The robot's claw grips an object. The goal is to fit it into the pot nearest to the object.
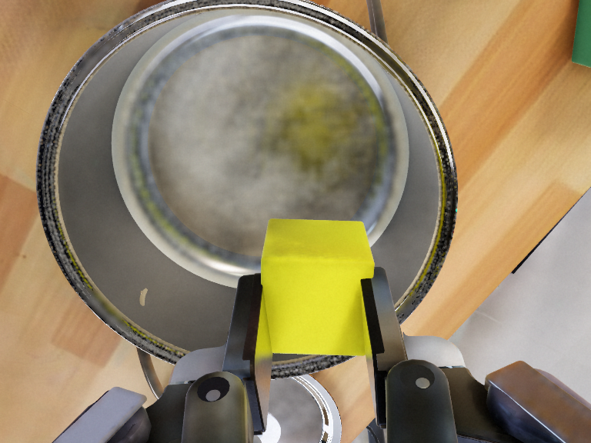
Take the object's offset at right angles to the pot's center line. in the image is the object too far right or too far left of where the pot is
too far right

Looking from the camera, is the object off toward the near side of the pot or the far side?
Far side

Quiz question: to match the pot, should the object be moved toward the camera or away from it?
Toward it

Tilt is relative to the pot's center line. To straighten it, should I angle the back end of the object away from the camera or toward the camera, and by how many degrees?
Away from the camera, 3.0 degrees

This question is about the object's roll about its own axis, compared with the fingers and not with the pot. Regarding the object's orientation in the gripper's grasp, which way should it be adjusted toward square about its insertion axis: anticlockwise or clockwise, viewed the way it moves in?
Anticlockwise
